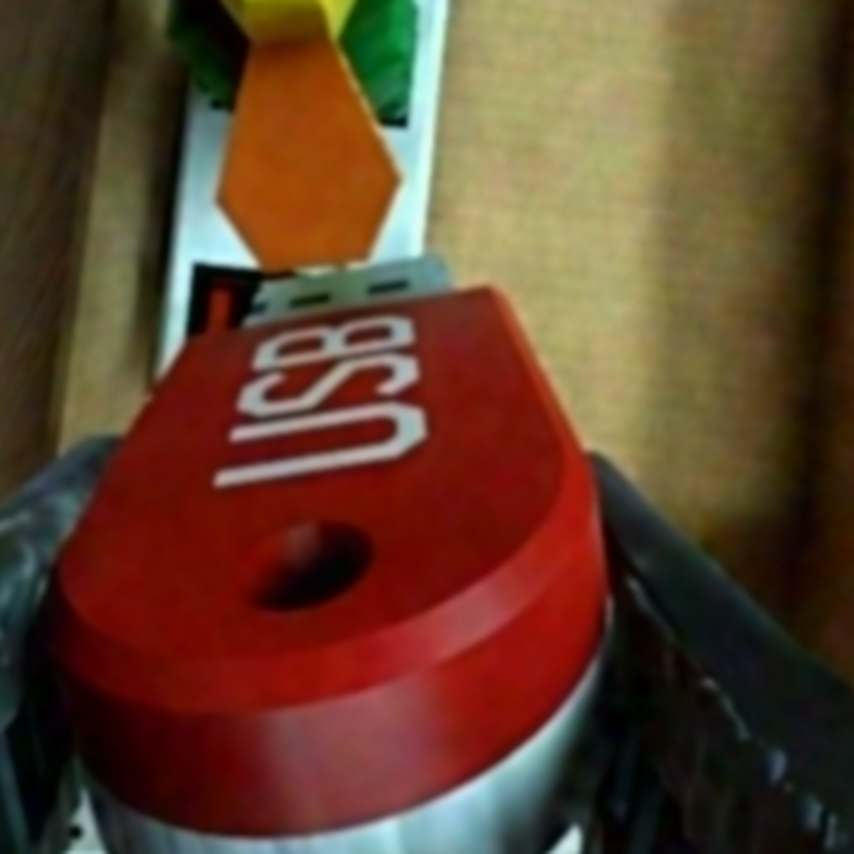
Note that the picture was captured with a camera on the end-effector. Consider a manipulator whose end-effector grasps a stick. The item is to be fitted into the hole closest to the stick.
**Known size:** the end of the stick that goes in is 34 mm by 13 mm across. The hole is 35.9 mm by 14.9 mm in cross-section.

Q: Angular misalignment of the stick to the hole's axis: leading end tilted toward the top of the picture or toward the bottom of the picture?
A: up

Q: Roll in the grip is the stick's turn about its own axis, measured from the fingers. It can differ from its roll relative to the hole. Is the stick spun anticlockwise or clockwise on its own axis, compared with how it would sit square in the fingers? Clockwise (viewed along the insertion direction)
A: anticlockwise

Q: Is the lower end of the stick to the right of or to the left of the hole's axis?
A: right

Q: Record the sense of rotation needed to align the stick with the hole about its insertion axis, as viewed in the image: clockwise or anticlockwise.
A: clockwise

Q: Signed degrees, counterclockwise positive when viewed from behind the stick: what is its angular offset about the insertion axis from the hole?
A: +16
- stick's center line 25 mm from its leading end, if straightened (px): (356, 311)

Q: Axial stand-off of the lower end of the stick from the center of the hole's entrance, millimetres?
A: Hard to tell when looking along the axis: about 16 to 35 mm. A side view would settle it.
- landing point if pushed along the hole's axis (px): (359, 288)

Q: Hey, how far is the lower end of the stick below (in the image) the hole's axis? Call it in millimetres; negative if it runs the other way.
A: -7.3

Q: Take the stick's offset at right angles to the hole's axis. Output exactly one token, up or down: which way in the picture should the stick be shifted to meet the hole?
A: down
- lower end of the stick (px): (358, 298)
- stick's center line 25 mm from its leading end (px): (355, 346)
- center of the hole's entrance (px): (286, 323)
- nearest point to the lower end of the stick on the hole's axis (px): (274, 337)
